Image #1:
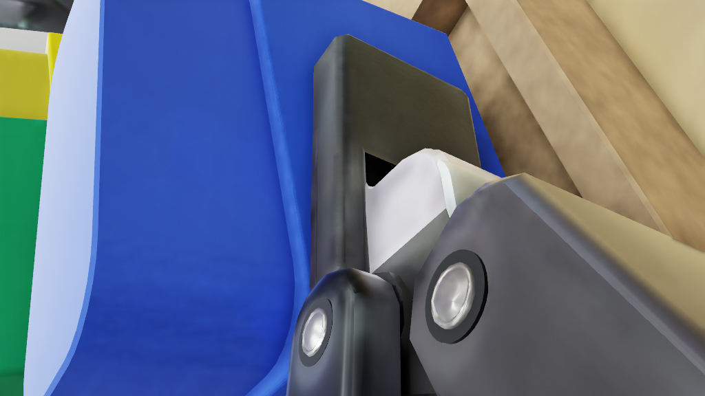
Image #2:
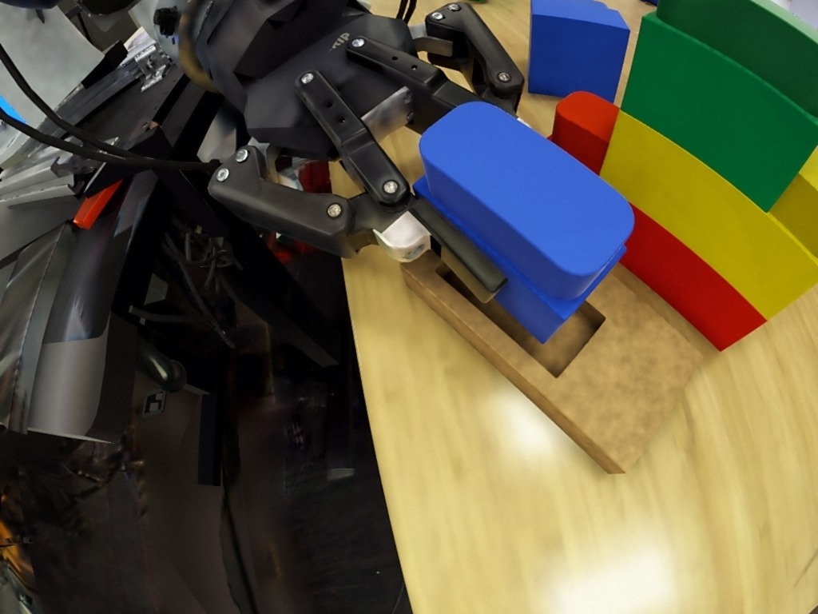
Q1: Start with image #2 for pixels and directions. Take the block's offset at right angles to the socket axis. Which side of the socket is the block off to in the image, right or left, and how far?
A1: Left, 6.5 mm
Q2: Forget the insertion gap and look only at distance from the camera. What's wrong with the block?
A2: Too far from the camera.
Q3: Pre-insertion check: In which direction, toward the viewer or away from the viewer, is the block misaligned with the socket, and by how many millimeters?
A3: Away from the viewer, 9.8 mm
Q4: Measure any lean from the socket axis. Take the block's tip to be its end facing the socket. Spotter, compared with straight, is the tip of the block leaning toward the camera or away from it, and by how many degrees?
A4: Away from the camera, 9°
